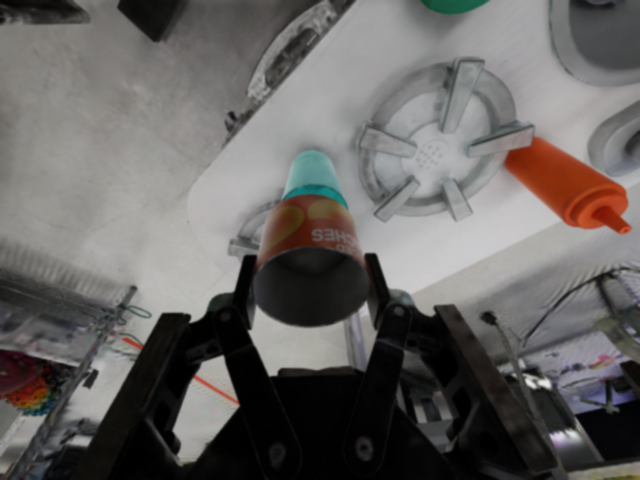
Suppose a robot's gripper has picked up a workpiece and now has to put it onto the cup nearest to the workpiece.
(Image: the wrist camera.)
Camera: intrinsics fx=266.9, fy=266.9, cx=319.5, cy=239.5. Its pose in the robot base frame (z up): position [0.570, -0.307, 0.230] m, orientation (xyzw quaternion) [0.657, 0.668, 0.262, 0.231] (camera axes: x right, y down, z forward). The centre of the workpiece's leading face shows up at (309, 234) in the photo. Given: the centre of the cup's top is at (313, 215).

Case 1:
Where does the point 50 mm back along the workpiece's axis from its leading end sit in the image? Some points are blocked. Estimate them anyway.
(311, 285)
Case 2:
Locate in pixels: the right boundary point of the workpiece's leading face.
(354, 232)
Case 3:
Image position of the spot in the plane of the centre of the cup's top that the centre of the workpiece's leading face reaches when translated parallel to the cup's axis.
(309, 229)
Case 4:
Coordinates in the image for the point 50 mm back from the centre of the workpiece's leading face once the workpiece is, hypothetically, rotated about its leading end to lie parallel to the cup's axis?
(310, 289)
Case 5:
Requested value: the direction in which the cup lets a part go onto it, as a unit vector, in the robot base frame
[0.00, 0.00, -1.00]
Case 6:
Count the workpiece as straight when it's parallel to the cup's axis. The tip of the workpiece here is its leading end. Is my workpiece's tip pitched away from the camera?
Yes.
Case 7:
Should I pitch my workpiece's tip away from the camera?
No.
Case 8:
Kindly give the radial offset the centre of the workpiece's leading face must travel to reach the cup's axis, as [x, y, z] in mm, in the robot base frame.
[-13.0, 2.7, 0.0]
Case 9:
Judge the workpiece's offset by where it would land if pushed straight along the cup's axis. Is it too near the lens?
No
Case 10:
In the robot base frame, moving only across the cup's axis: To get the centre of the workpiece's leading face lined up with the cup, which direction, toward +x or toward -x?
-x
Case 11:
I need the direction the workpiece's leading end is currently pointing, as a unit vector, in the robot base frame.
[0.07, -0.01, -1.00]
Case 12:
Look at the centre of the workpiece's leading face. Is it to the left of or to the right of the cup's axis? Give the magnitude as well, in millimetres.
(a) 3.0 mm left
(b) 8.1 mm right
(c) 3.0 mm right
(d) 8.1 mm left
a
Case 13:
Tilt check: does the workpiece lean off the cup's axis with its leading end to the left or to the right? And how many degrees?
Left, 1 deg
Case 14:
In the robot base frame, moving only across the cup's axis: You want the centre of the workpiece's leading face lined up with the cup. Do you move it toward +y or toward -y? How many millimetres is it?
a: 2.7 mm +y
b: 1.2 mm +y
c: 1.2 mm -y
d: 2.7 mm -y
a
